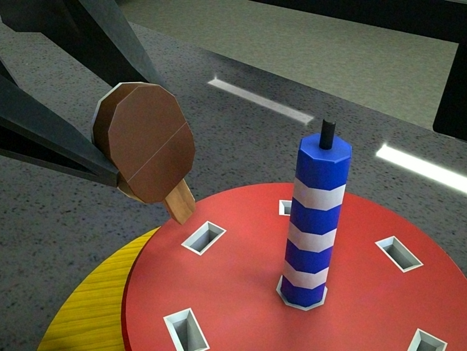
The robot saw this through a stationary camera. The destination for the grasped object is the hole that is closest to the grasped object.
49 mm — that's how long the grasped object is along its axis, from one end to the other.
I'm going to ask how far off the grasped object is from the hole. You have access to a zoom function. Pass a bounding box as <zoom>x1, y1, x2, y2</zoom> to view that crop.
<zoom>70, 100, 250, 280</zoom>
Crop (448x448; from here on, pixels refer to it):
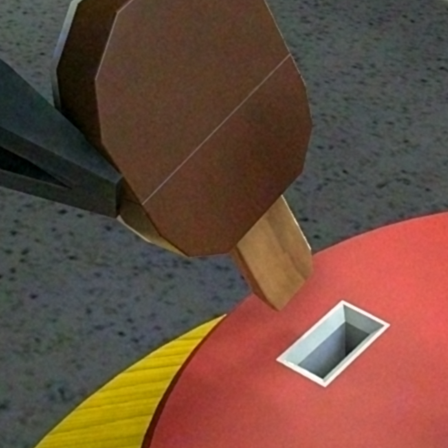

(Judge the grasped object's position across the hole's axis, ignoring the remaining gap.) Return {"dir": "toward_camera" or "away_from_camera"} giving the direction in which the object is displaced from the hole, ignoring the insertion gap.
{"dir": "away_from_camera"}

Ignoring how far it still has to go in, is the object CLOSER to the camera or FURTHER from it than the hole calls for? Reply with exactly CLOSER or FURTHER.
FURTHER

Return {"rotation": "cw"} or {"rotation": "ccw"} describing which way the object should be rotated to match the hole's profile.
{"rotation": "ccw"}

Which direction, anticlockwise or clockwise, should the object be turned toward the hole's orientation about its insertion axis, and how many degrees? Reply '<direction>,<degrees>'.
anticlockwise,3

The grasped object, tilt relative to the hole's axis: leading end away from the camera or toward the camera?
Away

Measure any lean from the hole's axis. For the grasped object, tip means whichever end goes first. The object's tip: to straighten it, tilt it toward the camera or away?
Toward, by 4°.

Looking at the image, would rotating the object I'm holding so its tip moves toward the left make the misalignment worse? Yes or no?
No

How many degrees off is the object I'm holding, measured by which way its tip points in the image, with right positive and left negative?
20°

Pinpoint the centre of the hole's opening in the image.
(334, 341)

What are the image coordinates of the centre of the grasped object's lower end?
(293, 291)

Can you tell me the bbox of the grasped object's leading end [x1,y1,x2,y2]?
[270, 267, 316, 315]

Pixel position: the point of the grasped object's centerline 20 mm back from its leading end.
(231, 181)

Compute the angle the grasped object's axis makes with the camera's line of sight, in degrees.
48

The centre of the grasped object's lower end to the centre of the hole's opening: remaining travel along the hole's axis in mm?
6 mm

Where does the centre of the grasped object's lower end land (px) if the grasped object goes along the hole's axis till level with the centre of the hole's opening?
(295, 326)

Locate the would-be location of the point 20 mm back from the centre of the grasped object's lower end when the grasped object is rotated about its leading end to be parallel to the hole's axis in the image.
(289, 165)

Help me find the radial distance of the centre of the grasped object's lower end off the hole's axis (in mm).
6
